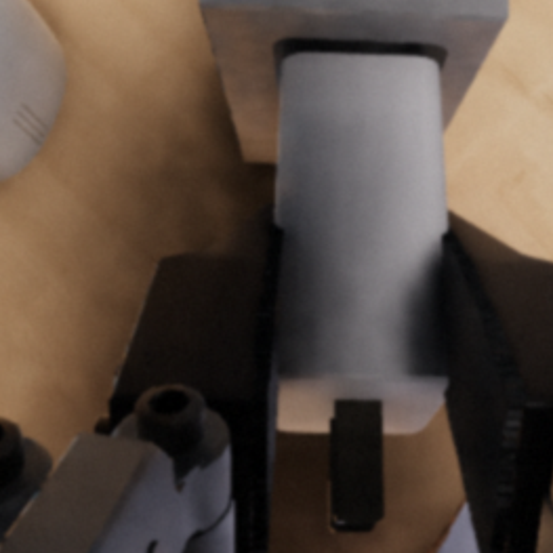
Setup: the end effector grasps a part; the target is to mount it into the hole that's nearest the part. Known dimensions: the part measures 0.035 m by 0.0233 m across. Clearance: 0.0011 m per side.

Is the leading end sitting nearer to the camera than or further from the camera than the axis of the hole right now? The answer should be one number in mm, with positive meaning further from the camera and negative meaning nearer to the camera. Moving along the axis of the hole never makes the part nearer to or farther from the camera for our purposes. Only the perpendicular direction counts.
1
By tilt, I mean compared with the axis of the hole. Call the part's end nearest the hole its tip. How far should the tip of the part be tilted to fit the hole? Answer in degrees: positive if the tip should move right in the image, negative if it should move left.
+1.9°
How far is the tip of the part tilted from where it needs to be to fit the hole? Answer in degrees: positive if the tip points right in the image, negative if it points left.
-1.9°
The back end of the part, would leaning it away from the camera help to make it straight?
Yes
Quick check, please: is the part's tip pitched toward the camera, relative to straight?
No
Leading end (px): x=353, y=109
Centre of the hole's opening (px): x=355, y=83
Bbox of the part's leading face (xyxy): [281, 45, 442, 161]
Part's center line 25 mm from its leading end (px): x=354, y=255
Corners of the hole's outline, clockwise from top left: x=271, y=36, x=452, y=44, x=419, y=119, x=279, y=113
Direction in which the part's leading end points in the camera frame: [0.01, -0.88, 0.48]
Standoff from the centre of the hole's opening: 4 mm
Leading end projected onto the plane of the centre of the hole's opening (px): x=354, y=85
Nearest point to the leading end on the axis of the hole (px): x=354, y=107
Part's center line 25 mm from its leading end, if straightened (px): x=348, y=264
